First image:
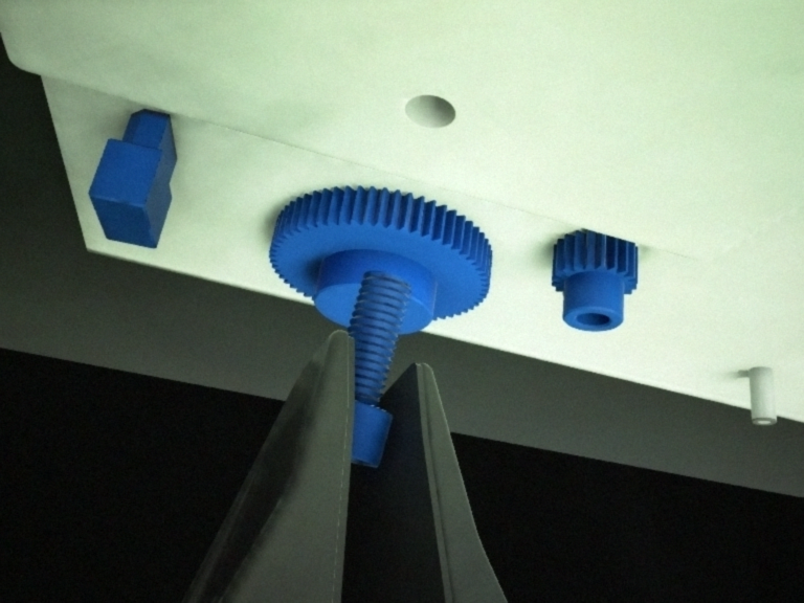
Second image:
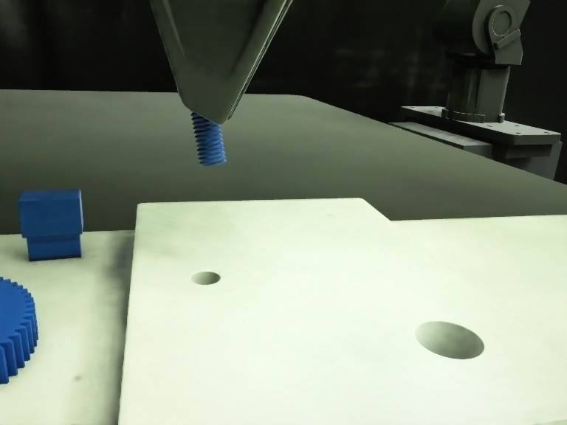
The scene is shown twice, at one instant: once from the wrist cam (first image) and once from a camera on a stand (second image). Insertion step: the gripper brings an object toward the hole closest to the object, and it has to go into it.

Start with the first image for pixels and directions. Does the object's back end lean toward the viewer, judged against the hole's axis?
no
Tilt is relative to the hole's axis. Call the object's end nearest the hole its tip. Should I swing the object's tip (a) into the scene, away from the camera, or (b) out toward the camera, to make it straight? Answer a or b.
a
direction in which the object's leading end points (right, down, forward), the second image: [0.13, 0.95, 0.29]
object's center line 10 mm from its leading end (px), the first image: (371, 341)
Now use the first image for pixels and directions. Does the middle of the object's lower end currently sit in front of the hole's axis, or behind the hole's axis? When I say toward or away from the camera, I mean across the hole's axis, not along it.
in front
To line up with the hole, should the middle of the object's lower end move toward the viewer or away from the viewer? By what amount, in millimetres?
3 mm away
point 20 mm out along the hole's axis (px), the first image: (415, 207)
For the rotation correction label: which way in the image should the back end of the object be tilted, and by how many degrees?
Right, 7°
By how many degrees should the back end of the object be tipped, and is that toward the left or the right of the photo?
7°, toward the right.
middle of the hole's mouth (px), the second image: (205, 277)
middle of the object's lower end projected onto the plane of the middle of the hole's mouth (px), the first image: (417, 99)
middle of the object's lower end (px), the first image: (388, 280)
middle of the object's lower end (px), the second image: (213, 163)
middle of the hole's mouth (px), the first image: (430, 112)
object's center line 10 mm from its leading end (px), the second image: (207, 129)
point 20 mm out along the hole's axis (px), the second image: (205, 217)
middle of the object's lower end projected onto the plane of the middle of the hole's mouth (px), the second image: (212, 272)
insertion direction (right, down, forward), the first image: [0.14, -0.90, 0.40]
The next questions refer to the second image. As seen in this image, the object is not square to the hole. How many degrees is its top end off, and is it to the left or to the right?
10 degrees, to the left
